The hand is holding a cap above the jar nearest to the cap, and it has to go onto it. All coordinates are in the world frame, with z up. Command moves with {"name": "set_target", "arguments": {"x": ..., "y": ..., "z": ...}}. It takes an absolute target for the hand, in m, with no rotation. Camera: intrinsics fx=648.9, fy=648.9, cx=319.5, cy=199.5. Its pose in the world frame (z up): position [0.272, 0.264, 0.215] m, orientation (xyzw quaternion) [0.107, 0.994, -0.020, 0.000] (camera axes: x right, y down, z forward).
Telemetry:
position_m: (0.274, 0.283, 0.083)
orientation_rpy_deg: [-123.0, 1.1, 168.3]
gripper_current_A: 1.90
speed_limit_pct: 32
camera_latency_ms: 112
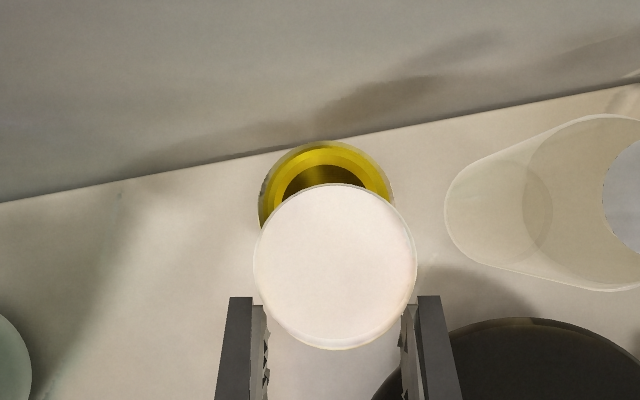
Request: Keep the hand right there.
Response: {"name": "set_target", "arguments": {"x": 0.274, "y": 0.283, "z": 0.083}}
